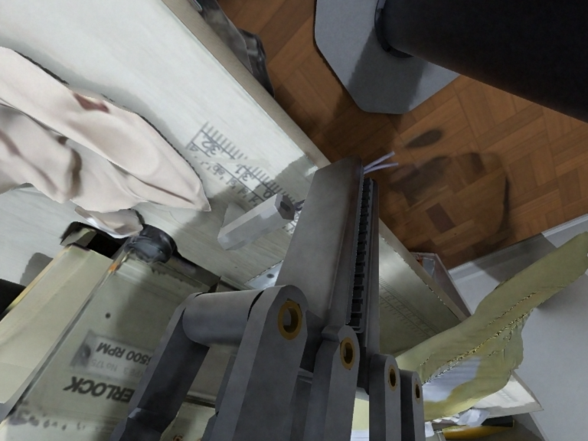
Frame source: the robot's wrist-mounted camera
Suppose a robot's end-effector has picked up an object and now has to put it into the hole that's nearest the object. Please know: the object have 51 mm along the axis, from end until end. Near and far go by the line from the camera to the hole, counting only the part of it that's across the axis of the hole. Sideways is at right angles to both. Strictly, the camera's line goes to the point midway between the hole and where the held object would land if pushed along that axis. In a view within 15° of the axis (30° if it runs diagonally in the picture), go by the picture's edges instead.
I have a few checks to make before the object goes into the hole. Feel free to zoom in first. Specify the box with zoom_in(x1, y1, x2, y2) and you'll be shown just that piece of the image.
zoom_in(250, 160, 350, 260)
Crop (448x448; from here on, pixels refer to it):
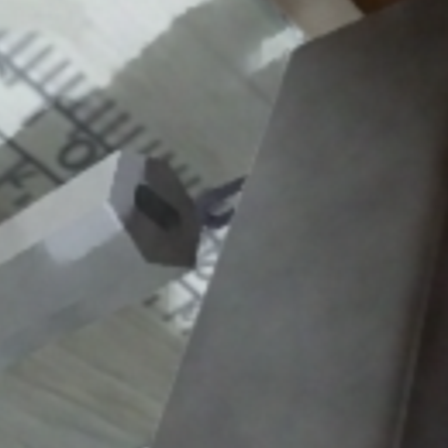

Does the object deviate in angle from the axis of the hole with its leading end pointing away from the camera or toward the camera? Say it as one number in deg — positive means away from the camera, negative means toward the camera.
-7

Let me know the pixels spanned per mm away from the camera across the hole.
5.3

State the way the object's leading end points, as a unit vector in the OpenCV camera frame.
[-0.78, 0.40, 0.49]

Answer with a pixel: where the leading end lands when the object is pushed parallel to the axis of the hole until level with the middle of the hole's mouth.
(173, 233)

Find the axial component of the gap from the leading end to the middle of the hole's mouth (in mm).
3.9 mm

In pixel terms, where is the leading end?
(199, 220)

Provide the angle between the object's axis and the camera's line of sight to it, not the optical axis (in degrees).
62°

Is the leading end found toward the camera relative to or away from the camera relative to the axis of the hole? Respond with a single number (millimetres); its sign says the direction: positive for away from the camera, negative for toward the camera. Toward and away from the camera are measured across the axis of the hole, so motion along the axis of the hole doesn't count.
0.4

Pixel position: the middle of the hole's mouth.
(158, 210)

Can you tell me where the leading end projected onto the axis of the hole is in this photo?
(183, 195)

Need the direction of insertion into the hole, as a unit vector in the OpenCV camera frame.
[-0.72, 0.37, 0.59]

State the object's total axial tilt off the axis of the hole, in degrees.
7°
